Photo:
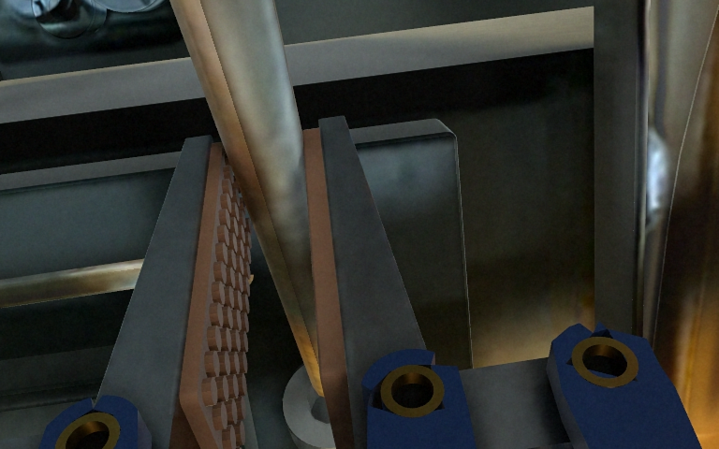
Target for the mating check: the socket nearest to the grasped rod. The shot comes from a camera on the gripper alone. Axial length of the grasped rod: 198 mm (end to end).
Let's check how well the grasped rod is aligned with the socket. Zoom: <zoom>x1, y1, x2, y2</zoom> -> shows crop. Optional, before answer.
<zoom>250, 309, 390, 449</zoom>
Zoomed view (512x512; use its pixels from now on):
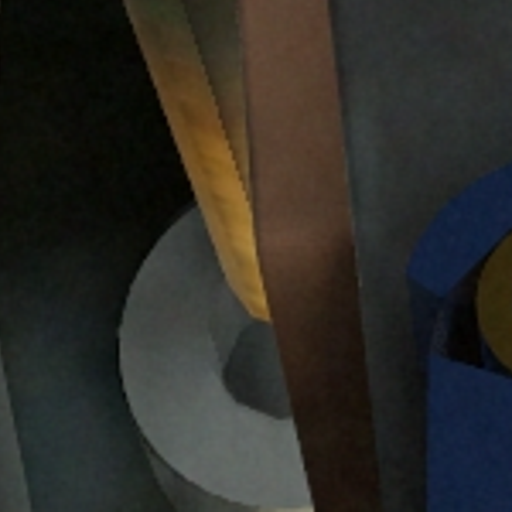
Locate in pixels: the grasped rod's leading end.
[301, 253]
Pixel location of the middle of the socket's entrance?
[293, 332]
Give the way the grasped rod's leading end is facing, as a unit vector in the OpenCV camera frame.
[0.07, 0.55, 0.83]
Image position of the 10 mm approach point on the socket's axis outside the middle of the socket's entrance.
[281, 284]
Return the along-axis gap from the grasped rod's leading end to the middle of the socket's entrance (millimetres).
4.7
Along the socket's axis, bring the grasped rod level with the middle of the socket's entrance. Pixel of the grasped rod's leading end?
[307, 276]
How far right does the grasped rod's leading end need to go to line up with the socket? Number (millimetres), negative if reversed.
-2.2
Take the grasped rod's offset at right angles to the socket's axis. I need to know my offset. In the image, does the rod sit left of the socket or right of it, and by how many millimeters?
Right of it, 2.2 mm
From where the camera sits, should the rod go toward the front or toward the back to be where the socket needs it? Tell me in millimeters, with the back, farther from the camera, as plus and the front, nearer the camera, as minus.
-4.5 mm
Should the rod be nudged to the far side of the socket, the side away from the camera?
No
